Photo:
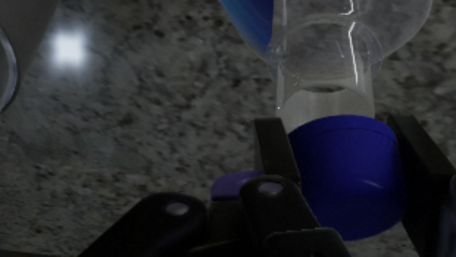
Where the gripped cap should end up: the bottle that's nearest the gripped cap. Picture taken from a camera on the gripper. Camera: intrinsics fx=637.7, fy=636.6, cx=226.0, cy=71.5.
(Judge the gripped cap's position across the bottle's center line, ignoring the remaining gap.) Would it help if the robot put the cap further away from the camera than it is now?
No

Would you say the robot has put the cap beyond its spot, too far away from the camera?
Yes

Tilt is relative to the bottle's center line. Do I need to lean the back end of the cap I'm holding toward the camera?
Yes.

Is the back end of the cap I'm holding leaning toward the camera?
No.

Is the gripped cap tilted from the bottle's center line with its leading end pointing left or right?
left

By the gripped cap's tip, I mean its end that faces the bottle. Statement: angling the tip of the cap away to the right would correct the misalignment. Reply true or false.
true

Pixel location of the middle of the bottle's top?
[324, 114]

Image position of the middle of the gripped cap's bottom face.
[336, 148]

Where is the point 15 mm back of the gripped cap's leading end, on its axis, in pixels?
[345, 201]

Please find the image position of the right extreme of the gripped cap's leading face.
[396, 142]

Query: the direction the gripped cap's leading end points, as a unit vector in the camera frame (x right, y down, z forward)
[-0.03, -0.77, 0.64]

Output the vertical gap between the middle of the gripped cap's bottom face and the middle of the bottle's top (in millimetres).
7 mm

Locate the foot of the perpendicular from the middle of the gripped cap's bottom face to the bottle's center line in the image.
[325, 135]

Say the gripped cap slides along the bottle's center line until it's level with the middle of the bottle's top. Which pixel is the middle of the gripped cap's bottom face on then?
[335, 126]

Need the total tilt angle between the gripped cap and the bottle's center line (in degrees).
9 degrees
